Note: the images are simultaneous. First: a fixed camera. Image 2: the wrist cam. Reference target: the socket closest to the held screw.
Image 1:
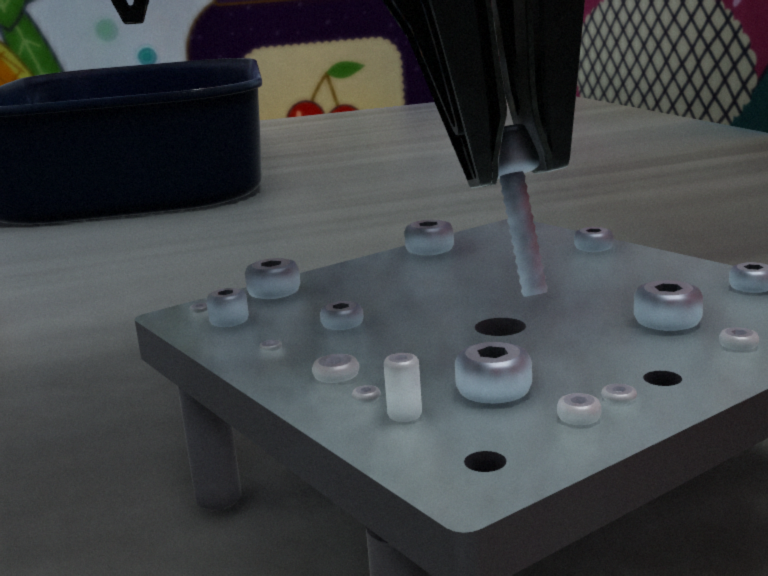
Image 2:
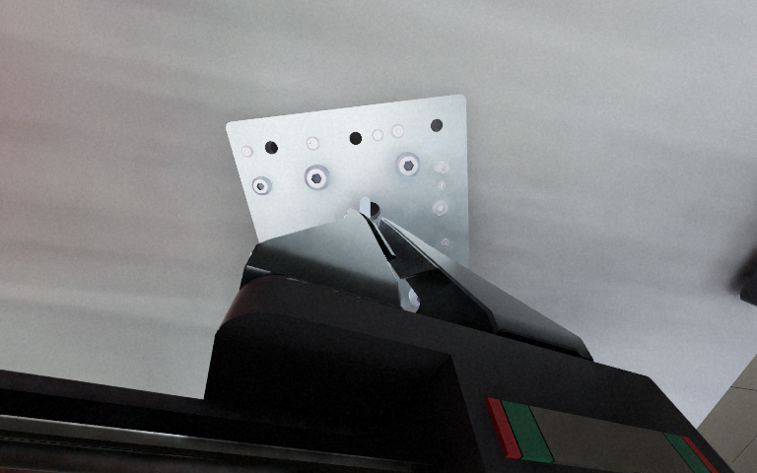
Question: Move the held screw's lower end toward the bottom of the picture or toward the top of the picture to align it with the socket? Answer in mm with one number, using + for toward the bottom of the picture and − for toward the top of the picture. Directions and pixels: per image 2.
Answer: +7

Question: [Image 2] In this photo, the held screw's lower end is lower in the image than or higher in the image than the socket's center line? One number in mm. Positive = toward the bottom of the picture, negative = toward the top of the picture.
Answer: -7

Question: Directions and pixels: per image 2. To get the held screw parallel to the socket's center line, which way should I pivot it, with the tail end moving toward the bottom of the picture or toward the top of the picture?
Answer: up

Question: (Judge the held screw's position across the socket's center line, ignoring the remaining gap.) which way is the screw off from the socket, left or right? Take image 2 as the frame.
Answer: left

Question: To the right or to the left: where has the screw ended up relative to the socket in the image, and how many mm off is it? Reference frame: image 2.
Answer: To the left, 3 mm
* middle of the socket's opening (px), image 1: (500, 326)
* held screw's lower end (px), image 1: (535, 294)
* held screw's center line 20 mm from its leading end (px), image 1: (514, 189)
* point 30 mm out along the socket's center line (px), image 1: (495, 175)
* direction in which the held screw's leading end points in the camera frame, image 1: [0.19, 0.98, -0.01]
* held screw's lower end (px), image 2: (365, 200)
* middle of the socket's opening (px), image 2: (371, 211)
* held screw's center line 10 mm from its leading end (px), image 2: (364, 211)
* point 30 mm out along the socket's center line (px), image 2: (373, 228)
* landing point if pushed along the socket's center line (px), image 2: (364, 197)
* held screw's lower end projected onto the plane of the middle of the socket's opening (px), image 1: (536, 333)

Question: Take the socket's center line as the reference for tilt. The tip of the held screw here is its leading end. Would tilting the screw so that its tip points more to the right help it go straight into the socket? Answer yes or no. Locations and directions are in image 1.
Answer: no

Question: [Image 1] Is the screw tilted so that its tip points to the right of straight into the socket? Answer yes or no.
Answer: yes
